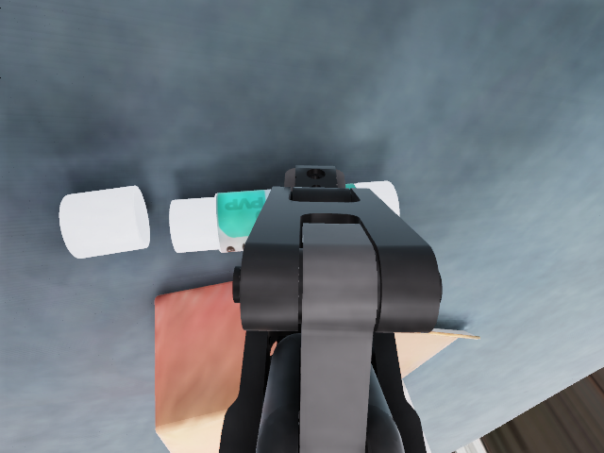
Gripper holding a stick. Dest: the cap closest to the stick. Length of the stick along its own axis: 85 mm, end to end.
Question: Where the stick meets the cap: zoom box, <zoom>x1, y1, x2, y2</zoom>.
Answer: <zoom>110, 140, 290, 320</zoom>
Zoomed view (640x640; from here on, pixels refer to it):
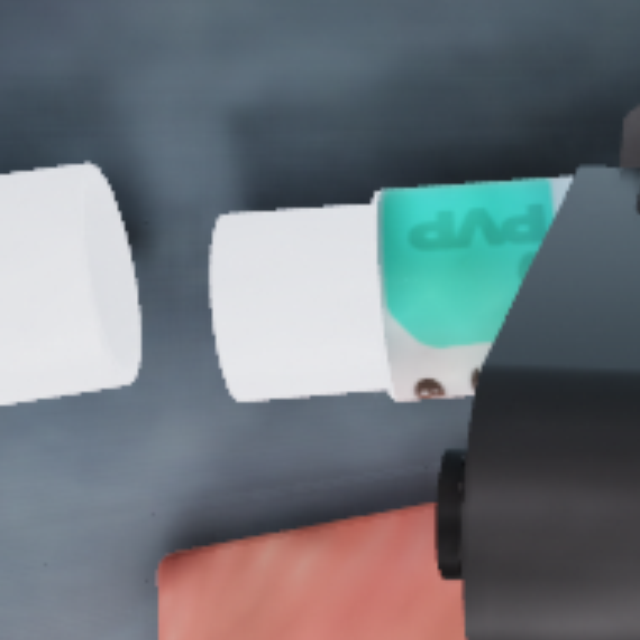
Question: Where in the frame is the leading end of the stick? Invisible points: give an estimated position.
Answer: (232, 308)
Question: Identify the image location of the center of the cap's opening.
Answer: (112, 274)
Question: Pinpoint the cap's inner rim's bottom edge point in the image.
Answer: (129, 370)
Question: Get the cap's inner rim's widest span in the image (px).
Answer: 196 px
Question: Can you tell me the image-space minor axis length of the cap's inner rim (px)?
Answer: 42 px
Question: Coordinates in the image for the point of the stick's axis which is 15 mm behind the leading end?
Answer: (374, 297)
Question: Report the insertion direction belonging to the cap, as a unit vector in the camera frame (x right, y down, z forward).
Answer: [-0.97, 0.16, -0.17]
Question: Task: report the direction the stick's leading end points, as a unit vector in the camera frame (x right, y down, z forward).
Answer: [-0.99, 0.08, -0.11]
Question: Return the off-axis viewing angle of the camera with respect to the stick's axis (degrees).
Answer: 79°
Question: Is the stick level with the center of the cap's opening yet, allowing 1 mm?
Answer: No
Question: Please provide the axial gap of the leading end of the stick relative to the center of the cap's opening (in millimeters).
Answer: 11.1 mm
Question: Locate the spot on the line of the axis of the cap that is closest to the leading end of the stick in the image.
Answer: (221, 258)
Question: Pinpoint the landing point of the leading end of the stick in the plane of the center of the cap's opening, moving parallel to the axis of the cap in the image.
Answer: (124, 324)
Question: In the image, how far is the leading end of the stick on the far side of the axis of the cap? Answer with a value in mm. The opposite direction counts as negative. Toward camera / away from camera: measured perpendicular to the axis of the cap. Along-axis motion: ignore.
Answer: 1.4
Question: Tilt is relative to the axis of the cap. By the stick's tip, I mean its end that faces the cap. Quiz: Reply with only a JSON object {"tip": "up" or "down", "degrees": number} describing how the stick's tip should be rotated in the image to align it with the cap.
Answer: {"tip": "down", "degrees": 4}
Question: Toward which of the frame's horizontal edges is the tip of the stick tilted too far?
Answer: Toward the top edge
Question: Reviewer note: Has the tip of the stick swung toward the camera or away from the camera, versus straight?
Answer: The tip has swung 4° away from the camera.
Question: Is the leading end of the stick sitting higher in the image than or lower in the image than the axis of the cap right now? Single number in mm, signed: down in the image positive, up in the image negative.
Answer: 5.5
